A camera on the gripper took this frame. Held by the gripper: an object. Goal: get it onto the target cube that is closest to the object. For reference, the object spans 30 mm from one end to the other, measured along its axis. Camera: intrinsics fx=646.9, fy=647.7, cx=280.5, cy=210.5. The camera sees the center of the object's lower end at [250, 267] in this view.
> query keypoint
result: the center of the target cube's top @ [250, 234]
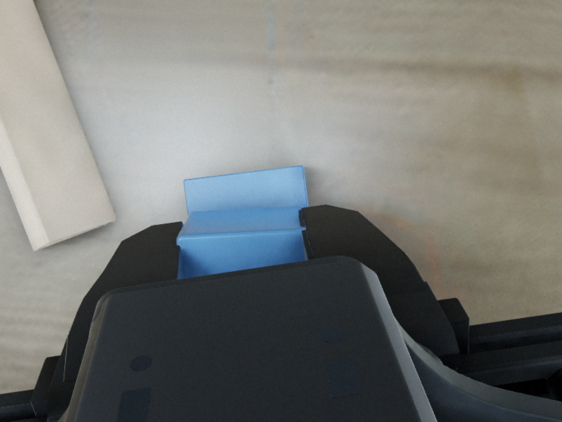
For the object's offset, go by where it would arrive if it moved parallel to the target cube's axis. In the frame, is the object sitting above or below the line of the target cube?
Below

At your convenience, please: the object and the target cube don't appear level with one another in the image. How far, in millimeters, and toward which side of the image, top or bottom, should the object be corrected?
Toward the top, 7.6 mm

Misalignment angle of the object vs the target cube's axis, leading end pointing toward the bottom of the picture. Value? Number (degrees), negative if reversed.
-5.3

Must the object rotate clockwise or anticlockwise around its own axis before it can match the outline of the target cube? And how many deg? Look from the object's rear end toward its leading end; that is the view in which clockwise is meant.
anticlockwise, 4.4 degrees

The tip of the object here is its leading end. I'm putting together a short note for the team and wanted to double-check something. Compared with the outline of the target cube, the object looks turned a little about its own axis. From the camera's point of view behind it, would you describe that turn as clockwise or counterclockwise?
Clockwise

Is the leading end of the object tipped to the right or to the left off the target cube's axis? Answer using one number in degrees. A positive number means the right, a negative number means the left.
-5.6
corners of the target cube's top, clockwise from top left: [182, 179], [303, 164], [318, 289], [198, 302]
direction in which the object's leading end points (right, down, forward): [-0.06, -0.15, 0.99]
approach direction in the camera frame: [0.04, -0.06, 1.00]

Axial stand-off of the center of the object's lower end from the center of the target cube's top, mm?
Can't tell exactly from nearly end-on: about 0 to 7 mm. A side view would help.
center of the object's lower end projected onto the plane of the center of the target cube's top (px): [251, 265]
